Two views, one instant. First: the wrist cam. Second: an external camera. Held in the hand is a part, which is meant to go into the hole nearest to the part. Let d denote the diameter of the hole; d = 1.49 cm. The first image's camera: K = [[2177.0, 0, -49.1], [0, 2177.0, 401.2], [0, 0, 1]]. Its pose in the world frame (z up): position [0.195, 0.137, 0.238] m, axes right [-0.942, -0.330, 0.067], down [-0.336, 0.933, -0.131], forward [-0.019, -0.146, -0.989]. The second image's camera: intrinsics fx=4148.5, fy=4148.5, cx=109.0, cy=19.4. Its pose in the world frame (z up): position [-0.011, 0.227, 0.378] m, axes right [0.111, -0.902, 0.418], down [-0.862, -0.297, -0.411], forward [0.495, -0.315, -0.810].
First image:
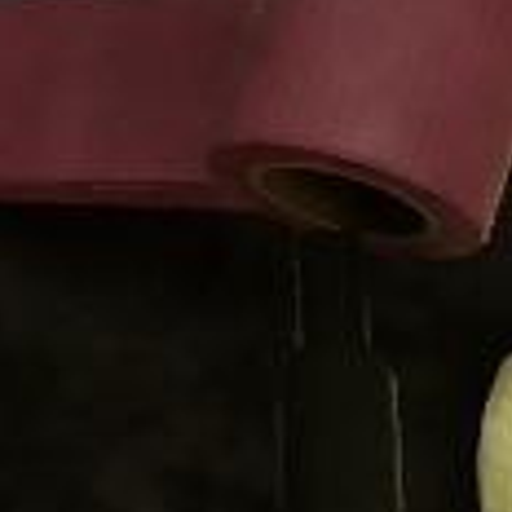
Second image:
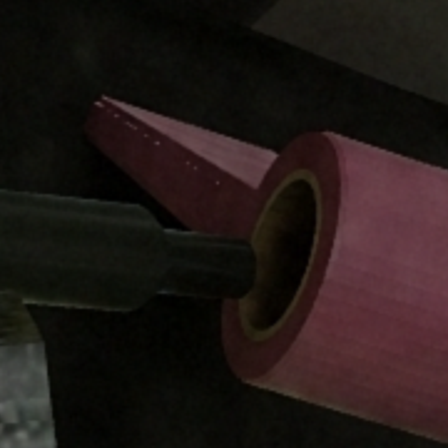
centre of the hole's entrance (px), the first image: [342, 202]
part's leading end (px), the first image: [329, 241]
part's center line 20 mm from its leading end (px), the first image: [338, 459]
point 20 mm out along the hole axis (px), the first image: [270, 420]
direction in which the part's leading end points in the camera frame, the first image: [0.02, -0.94, 0.34]
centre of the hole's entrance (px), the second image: [279, 254]
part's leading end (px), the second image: [236, 268]
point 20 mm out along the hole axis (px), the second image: [88, 194]
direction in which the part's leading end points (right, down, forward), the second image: [0.78, 0.11, 0.61]
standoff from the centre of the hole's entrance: 0.3 cm
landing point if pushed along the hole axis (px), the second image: [260, 276]
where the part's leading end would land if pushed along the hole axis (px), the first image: [337, 215]
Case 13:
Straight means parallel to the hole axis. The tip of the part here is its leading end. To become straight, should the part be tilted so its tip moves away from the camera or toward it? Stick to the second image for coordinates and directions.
It should be tilted so its tip moves toward the camera.
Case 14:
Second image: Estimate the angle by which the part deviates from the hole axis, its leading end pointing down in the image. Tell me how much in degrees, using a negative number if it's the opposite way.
-8.7
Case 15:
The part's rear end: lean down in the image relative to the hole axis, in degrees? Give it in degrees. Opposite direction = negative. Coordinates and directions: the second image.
+8.7
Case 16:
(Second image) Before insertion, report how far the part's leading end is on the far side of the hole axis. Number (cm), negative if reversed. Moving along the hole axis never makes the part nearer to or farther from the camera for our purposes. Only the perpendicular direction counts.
+0.3
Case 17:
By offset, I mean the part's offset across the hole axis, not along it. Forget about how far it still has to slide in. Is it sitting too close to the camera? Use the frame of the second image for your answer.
No
